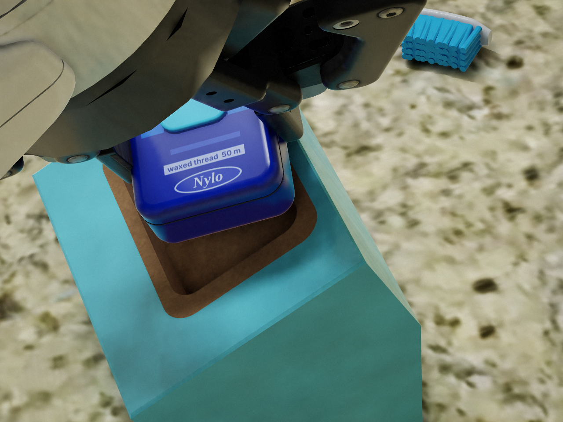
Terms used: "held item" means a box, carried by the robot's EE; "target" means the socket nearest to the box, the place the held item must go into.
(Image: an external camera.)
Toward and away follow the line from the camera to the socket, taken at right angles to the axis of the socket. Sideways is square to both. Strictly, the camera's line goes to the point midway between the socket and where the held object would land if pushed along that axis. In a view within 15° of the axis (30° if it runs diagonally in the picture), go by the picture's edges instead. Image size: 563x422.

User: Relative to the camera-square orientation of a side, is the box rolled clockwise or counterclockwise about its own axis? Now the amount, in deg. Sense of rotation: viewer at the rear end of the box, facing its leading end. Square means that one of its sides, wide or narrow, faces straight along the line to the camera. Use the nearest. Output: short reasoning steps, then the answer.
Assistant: Across its leading end, its midline runs from (147, 159) to (283, 121)
Square to the camera, that would run from (154, 179) to (275, 101)
So it's rolled about 21° clockwise
So: 21° clockwise

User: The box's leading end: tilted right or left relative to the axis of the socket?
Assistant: left

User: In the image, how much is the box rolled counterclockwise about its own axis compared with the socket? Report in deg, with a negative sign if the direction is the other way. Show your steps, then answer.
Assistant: Across its leading end, its midline runs from (147, 159) to (283, 121)
Matched to the socket, that would run from (152, 176) to (277, 104)
So it's rolled about 17° clockwise
So: -17

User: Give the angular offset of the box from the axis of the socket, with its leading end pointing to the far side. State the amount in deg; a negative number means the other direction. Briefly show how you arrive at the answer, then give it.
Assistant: Leading end at (215, 140)
10 mm back along its center line: (203, 122)
If it were straight, that would be at (197, 120)
The difference has a component of 5.4 px to the near side
At about 2.69 px/mm, that's 5.4 / 2.69 = 2.0 mm
Its rear end leans asin(2.0 / 10) = 12° that way, so its leading end points to the far side
So: +12

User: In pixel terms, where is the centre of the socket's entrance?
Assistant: (205, 189)

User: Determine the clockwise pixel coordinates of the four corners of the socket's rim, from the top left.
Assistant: (114, 161), (230, 81), (303, 219), (178, 303)

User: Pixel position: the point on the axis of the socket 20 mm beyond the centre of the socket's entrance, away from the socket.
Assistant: (168, 150)

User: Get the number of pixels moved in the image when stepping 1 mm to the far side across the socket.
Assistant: 2.7

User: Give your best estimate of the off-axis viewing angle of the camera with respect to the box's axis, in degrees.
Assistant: 34

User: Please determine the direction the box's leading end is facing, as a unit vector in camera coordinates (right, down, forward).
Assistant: [0.27, 0.44, 0.86]

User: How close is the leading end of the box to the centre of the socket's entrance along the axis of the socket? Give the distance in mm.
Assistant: 10.9 mm

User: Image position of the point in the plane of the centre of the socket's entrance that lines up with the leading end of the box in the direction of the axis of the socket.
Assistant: (234, 161)

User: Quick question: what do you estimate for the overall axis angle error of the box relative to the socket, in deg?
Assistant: 12
